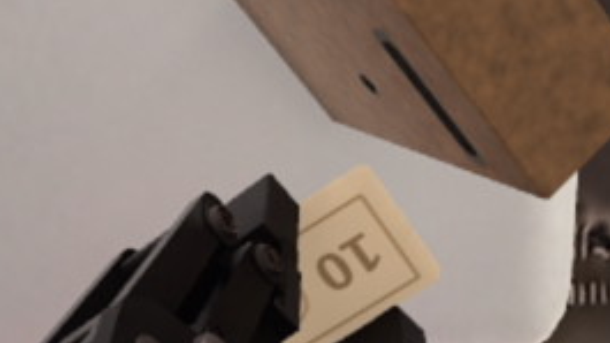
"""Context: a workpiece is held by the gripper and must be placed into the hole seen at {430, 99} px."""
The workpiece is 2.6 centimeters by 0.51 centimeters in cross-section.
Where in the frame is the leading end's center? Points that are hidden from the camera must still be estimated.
(405, 219)

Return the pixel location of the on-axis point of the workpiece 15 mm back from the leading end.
(334, 263)

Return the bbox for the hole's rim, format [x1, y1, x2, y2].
[383, 40, 476, 156]

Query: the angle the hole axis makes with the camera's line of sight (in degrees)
75.3

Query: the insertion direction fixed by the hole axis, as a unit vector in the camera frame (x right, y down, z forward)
[0.73, -0.65, 0.20]

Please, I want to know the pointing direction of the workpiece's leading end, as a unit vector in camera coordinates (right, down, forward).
[0.83, -0.54, -0.11]

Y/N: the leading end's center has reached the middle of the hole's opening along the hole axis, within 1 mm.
No

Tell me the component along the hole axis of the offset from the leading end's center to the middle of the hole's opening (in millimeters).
16

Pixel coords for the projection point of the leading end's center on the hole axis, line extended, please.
(362, 162)

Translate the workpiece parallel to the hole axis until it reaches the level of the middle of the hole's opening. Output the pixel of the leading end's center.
(470, 157)

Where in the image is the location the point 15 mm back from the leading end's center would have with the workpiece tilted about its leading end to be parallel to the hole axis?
(343, 279)

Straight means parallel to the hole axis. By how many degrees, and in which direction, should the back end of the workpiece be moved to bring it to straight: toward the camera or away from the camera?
16.7°, toward the camera

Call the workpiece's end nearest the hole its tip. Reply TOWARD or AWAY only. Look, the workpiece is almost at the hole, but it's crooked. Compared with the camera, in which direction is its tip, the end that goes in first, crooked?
TOWARD

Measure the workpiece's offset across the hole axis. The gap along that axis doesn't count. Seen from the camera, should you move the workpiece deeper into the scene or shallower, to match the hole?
Shallower

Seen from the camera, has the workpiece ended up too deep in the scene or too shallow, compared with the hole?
Too deep

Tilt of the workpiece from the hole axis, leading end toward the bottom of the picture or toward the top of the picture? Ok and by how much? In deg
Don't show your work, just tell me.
11.3° down

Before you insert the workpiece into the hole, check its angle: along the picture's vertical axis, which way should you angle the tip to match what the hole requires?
Up

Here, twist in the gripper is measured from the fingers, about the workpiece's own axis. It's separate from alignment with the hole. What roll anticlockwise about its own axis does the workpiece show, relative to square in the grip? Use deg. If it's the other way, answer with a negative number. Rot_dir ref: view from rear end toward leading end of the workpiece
+1.7

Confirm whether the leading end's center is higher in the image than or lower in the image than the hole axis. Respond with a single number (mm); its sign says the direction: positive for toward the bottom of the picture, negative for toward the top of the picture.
+12

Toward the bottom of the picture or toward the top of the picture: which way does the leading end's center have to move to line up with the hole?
Up
